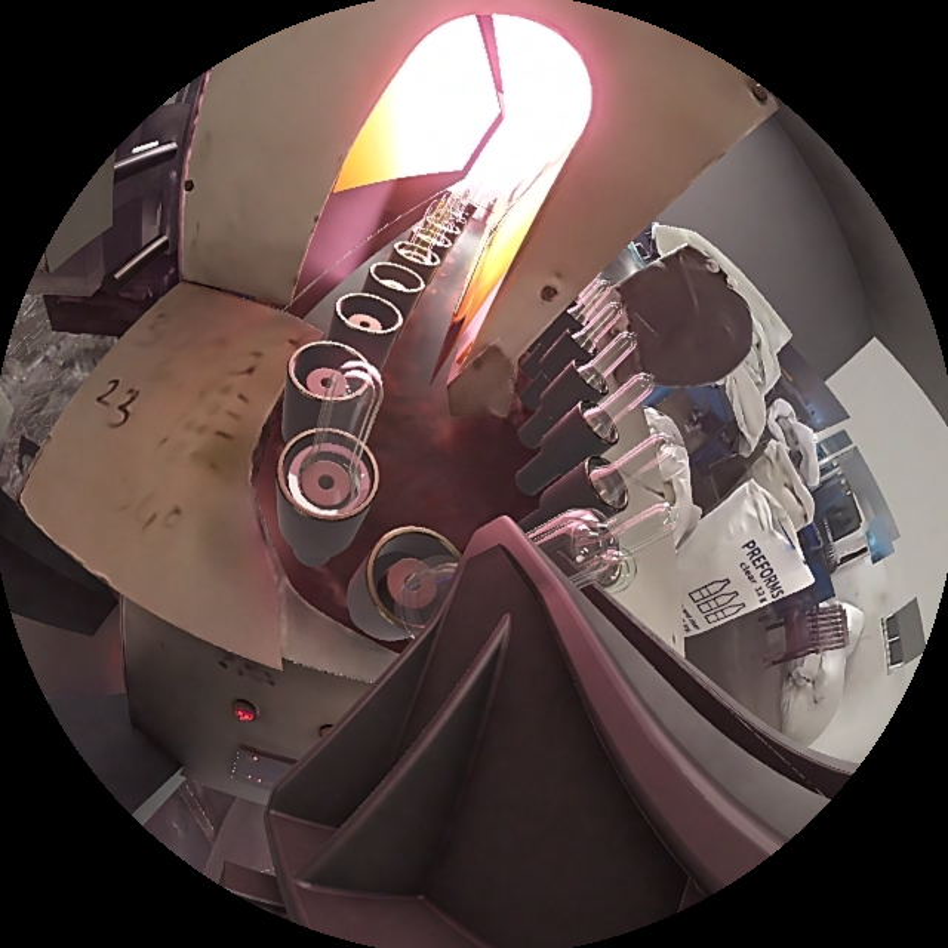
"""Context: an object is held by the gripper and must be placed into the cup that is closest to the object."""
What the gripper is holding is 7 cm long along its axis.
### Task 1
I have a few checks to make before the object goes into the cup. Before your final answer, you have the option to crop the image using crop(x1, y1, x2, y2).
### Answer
crop(260, 440, 640, 820)
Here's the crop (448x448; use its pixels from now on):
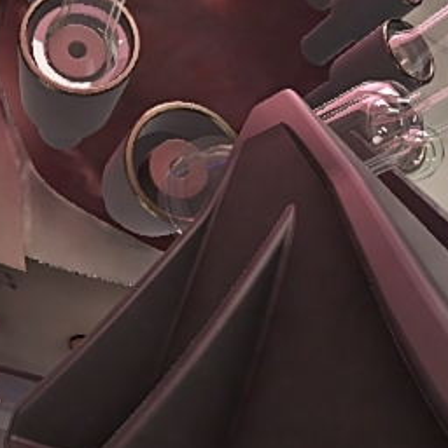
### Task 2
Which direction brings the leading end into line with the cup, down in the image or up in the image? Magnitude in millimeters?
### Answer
12 mm up
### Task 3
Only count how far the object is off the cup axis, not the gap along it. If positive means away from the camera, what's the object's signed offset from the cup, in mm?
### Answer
-6 mm
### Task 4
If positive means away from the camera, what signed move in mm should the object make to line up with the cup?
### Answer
+6 mm
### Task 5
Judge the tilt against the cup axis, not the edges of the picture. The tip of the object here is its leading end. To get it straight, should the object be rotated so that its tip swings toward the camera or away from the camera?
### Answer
Away from the camera
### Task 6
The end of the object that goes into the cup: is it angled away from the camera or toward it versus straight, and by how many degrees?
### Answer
Toward the camera, 9°
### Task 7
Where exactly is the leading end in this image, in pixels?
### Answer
[199, 204]
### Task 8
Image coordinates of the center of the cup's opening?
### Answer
[189, 162]
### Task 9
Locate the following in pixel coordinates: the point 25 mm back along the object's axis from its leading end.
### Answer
[253, 182]
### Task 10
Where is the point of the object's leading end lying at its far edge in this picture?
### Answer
[230, 185]
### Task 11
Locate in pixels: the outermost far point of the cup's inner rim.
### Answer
[233, 140]
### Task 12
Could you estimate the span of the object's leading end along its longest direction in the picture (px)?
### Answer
90
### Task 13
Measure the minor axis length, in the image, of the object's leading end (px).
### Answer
76
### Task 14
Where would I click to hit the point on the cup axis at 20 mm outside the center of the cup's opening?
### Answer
[217, 143]
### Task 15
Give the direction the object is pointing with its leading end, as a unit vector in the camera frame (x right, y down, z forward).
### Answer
[-0.59, 0.51, 0.62]
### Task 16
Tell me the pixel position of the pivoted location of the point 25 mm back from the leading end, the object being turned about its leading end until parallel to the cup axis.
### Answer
[240, 188]
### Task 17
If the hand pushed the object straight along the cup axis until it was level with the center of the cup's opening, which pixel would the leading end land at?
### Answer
[193, 206]
